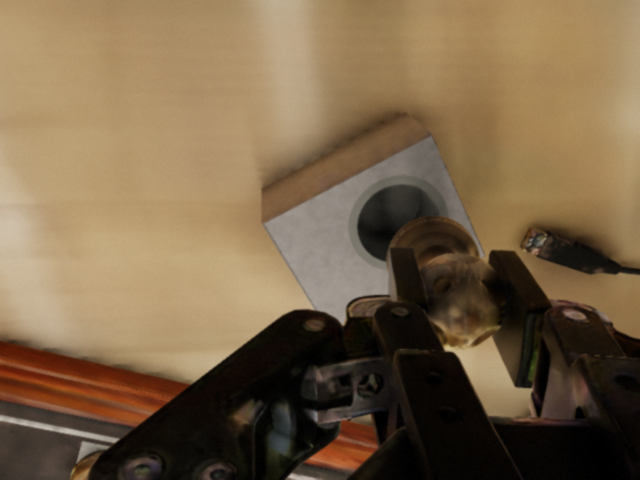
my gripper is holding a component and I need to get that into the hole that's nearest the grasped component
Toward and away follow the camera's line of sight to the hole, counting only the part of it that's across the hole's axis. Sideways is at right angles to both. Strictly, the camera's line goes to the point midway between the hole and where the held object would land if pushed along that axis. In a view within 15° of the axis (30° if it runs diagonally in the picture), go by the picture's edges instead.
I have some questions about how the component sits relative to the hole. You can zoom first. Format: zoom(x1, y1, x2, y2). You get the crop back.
zoom(330, 170, 620, 460)
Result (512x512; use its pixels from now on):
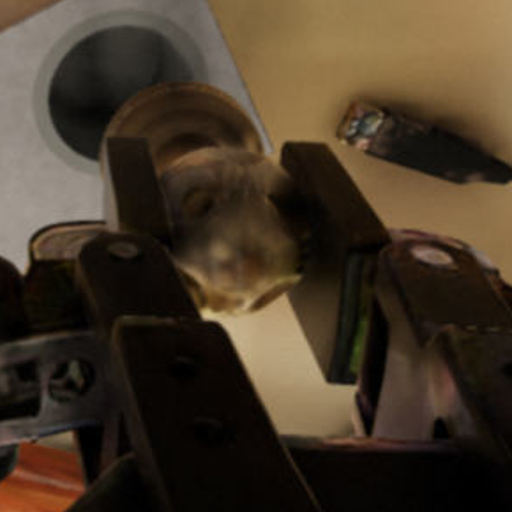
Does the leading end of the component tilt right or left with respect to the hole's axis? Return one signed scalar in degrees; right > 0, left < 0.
+1
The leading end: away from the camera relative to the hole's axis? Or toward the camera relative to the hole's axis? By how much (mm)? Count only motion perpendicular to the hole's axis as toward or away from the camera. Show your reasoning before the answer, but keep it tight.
Leading end at [179, 159], hole at [121, 96]
Gap along the axis ≈ 25.5 mm
Pushed straight in, it lands at [148, 110]
Its miss has a component of 25.6 px away from the camera
Scale that way ≈ 4.13 px/mm
Offset = 25.6 / 4.13 = 6.2 mm
Final answer: away, 6.2 mm
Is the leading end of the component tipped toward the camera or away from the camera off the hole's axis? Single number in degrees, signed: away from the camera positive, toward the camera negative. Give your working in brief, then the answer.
If it were straight, the component would be seen about 30° from end-on
It's seen about 17° from end-on
Its tail end leans 30 - 17 = 13° toward the camera, so its leading end points away from the camera
Final answer: +13
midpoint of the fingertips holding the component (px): [209, 194]
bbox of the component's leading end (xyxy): [99, 79, 260, 236]
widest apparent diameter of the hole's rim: 149 px
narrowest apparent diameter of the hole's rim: 133 px
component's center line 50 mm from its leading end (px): [229, 242]
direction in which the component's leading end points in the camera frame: [0.04, -0.21, 0.98]
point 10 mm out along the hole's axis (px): [131, 114]
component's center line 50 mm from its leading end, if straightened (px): [268, 299]
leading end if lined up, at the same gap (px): [149, 144]
